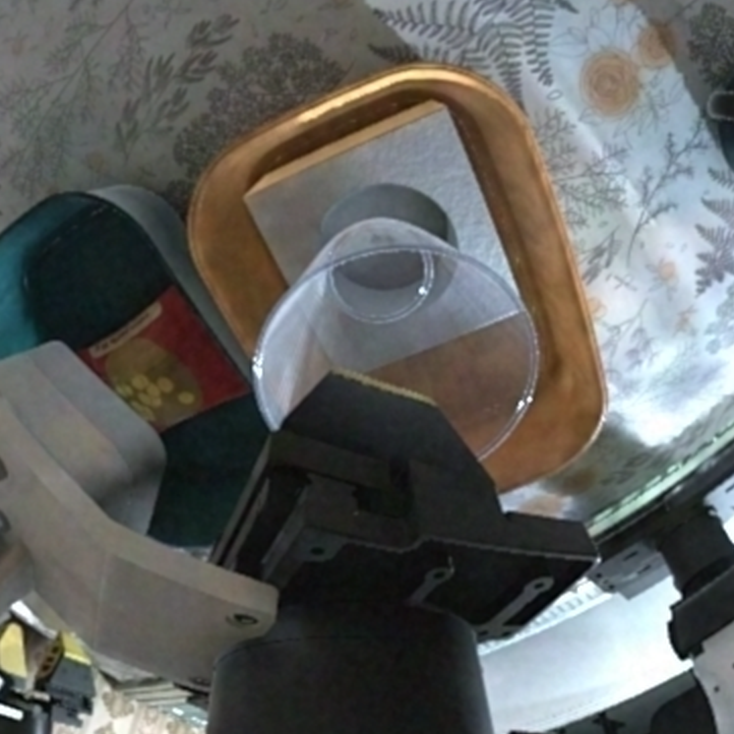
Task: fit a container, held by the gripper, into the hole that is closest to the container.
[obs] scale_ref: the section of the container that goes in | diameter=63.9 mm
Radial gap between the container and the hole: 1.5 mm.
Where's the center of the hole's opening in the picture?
(386, 255)
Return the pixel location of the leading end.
(378, 272)
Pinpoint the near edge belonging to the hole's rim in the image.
(383, 183)
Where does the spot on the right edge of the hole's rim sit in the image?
(458, 252)
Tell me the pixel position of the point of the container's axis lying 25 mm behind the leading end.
(382, 292)
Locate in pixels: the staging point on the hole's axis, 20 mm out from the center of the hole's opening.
(387, 271)
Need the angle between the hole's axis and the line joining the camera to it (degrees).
20°
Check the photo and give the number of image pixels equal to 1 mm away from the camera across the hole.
2.0
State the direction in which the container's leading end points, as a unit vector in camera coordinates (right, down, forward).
[-0.01, -0.26, 0.97]
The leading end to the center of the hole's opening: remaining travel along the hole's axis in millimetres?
Can't tell exactly from this far: probably 0 to 20 mm. A closer look would help.
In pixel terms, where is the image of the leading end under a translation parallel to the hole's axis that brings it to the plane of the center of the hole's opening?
(378, 268)
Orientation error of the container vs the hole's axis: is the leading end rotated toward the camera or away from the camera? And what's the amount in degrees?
away, 3°
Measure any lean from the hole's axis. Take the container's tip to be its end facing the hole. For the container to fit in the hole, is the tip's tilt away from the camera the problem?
Yes
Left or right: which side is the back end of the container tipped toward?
Right
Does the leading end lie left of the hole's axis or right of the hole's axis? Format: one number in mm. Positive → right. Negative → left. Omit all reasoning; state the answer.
-3.7
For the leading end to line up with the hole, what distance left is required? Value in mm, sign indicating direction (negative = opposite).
-3.7
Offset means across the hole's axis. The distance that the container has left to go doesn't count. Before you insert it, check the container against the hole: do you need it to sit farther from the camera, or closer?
Closer
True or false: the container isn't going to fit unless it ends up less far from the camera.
True
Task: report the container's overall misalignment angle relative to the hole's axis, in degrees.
4°
